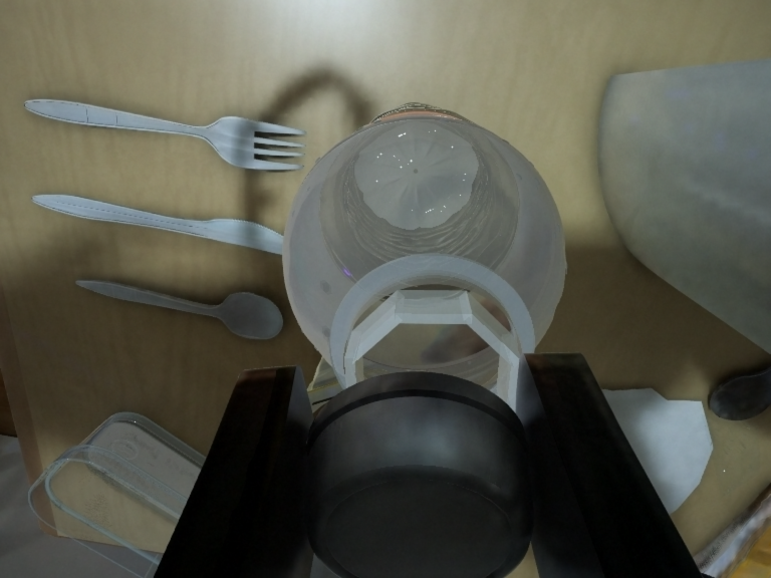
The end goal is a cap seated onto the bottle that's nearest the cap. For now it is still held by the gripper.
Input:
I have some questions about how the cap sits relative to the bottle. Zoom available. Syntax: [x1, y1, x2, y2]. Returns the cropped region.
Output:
[270, 218, 630, 578]
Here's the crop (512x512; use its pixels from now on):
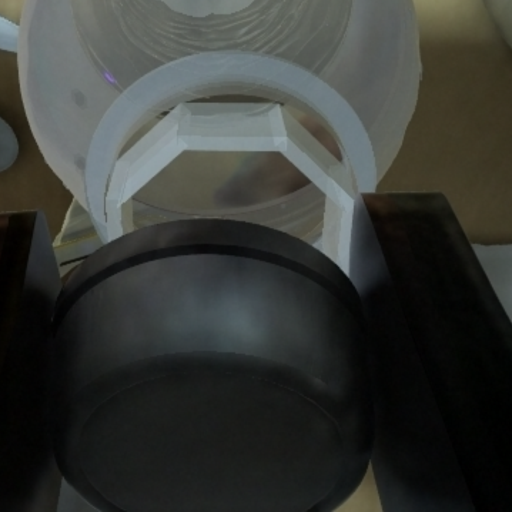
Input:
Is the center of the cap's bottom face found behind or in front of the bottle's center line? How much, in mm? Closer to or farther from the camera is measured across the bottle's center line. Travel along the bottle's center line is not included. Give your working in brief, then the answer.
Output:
Leading end at (207, 341), bottle at (229, 246)
Gap along the axis ≈ 3.4 mm
Pushed straight on, it lands at (206, 315)
Its miss has a component of 69.1 px away from the viewer
Scale that way ≈ 8.2 px/mm
Offset = 69.1 / 8.2 = 8.4 mm
=> behind, 8.4 mm
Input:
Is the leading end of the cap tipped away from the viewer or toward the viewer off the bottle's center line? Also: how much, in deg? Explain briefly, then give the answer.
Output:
Leading end at (207, 341)
10 mm back along its center line: (208, 444)
If it were straight, that would be at (207, 437)
The difference has a component of 7.7 px away from the viewer
At about 8.61 px/mm, that's 7.7 / 8.61 = 0.9 mm
Its tail end leans asin(0.9 / 10) = 5° that way, so its leading end points toward the viewer
=> toward, 5 deg
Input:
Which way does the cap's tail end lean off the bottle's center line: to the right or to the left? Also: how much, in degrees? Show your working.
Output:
Leading end at (207, 341)
10 mm back along its center line: (208, 444)
If it were straight, that would be at (207, 437)
The difference has a component of 0.6 px to the right
At about 12.51 px/mm, that's 0.6 / 12.51 = 0.0 mm
Its tail end leans asin(0.0 / 10) = 0° that way
=> 0 deg
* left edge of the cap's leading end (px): (51, 341)
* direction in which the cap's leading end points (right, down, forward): [0.05, -0.48, 0.87]
